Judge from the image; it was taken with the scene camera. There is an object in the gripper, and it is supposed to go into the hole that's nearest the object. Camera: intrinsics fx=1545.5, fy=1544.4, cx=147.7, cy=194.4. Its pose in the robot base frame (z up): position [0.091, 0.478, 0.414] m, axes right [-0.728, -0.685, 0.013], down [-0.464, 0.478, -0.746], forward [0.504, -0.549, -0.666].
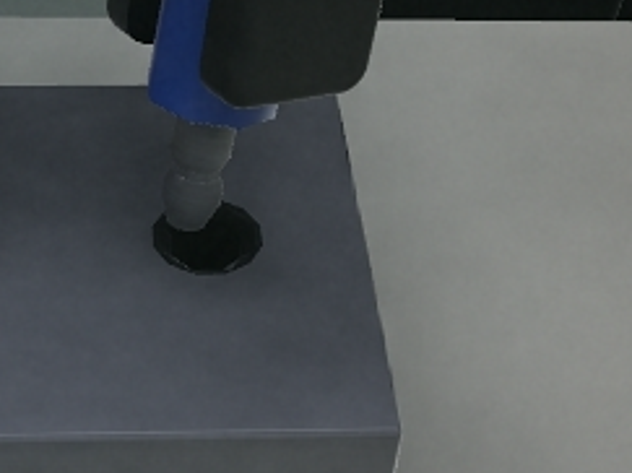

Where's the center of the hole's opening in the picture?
[207, 236]

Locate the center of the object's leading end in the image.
[185, 223]

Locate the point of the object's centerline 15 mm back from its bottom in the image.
[205, 121]

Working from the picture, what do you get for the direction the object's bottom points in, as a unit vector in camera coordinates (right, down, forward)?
[-0.17, 0.88, 0.45]

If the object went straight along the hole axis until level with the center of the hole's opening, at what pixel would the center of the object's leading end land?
[183, 259]

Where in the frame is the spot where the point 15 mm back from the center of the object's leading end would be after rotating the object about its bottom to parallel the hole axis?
[188, 135]

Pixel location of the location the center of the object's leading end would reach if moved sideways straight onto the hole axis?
[208, 199]

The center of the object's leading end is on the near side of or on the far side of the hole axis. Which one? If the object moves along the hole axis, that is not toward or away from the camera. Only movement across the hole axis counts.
Near side

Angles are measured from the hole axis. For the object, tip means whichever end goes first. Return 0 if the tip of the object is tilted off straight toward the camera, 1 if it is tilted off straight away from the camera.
0

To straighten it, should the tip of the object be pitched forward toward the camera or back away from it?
The tip should be pitched back away from the camera.

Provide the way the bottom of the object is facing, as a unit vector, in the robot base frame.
[-0.06, 0.29, -0.96]

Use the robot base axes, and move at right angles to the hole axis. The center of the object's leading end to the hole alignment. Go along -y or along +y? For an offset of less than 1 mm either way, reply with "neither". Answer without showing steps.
-y

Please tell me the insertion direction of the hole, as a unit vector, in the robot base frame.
[0.00, 0.00, -1.00]

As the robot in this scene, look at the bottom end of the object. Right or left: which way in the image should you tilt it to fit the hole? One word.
right

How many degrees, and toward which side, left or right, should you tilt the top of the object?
8 degrees, left
